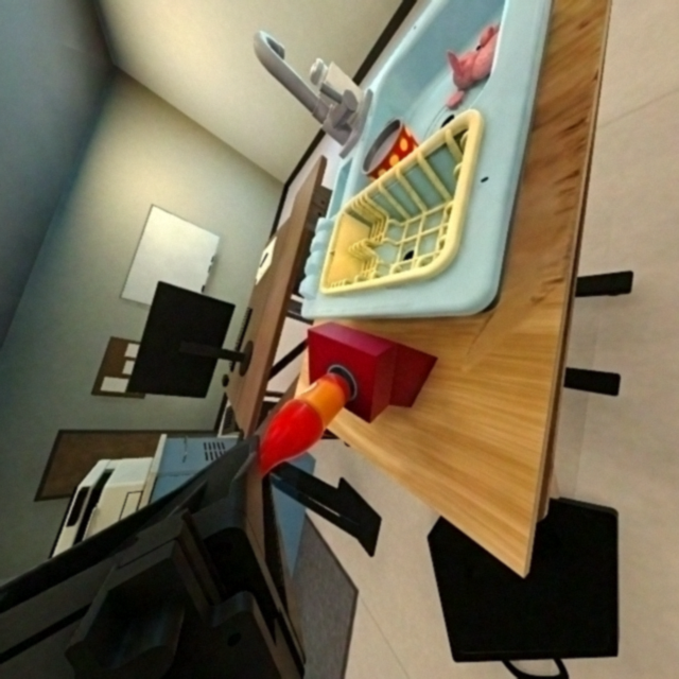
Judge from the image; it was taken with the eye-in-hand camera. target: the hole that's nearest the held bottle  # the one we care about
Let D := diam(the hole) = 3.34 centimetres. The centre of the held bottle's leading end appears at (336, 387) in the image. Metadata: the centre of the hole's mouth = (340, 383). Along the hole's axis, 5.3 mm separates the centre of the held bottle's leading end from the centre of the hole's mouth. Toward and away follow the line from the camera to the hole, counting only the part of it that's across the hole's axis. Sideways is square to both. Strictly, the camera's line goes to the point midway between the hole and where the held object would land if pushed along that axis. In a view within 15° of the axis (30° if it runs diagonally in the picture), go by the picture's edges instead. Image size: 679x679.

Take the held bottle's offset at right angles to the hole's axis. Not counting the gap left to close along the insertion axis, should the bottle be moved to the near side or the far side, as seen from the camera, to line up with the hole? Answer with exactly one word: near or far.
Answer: near
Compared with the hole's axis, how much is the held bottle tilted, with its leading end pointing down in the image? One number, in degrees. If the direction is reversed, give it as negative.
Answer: -8
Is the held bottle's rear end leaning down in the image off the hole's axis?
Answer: yes
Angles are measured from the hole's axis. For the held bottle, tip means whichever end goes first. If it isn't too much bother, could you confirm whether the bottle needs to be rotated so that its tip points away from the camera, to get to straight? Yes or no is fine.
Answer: No
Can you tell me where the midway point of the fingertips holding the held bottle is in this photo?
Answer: (252, 453)
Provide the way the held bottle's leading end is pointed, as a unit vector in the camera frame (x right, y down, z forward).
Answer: [0.45, -0.27, 0.85]
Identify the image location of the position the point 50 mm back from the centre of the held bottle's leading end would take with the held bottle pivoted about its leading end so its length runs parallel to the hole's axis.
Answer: (292, 415)
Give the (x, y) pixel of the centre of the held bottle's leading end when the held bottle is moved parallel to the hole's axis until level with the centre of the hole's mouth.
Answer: (339, 384)
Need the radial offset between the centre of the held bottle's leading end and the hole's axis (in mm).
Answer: 3 mm
